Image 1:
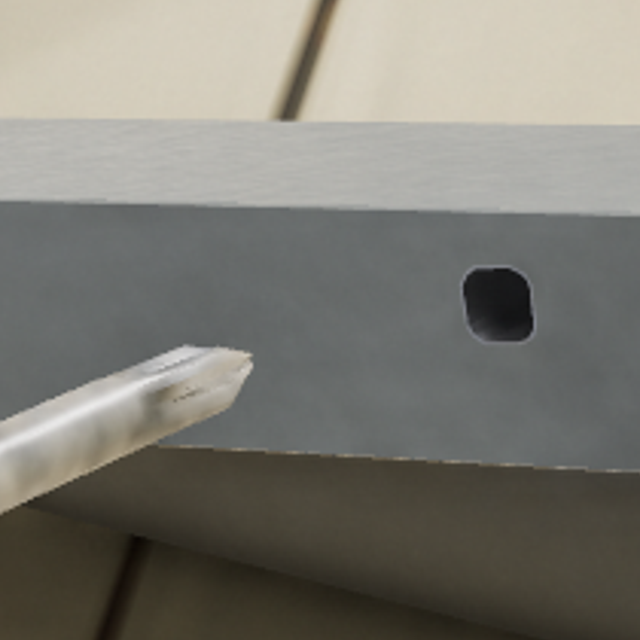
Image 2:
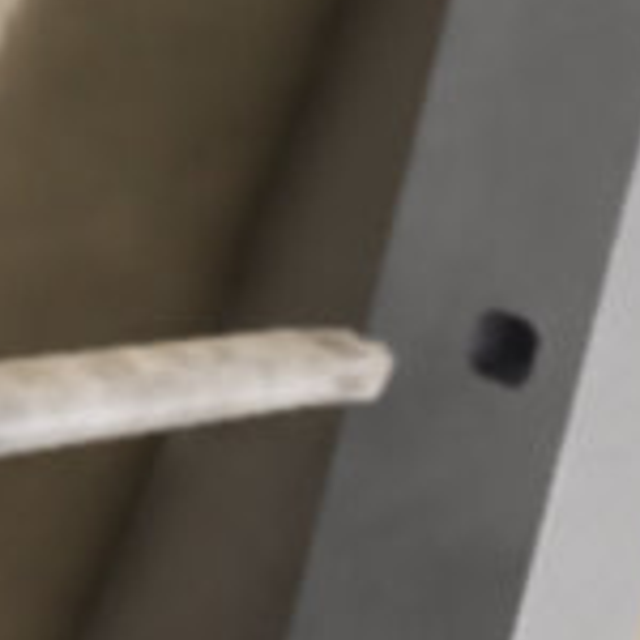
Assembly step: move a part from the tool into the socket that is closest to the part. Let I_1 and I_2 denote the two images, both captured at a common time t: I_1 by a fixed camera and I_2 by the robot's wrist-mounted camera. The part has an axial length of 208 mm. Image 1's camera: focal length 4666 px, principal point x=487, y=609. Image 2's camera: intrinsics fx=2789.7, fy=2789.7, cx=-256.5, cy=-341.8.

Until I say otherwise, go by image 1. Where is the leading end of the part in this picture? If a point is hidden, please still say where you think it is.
x=245, y=360
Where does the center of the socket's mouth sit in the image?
x=499, y=305
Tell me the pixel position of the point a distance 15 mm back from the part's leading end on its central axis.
x=125, y=414
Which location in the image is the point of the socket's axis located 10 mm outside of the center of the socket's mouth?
x=431, y=339
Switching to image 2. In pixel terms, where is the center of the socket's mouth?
x=502, y=348
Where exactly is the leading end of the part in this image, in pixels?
x=385, y=362
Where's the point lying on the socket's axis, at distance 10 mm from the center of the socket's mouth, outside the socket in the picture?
x=453, y=353
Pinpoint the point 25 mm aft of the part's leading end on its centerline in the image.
x=232, y=382
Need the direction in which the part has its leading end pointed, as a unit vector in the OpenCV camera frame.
[0.62, 0.14, 0.77]
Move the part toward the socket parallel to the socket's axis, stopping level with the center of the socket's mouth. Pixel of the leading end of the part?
x=551, y=345
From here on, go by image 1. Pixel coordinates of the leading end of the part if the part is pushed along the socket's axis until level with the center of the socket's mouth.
x=473, y=252
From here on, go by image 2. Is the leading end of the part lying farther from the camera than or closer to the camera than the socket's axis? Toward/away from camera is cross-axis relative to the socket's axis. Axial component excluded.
Closer
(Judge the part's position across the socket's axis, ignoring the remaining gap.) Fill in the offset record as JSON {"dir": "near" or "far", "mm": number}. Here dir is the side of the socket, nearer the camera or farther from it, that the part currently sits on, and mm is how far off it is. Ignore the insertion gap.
{"dir": "near", "mm": 5}
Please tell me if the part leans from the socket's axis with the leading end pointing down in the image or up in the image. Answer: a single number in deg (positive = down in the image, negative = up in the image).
-1
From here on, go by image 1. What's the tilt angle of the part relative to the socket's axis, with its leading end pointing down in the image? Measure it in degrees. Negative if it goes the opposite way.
1
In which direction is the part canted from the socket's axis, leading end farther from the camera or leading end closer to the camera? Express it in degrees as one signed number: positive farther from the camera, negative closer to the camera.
1
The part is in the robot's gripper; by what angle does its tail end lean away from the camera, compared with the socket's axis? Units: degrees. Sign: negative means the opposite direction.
-1
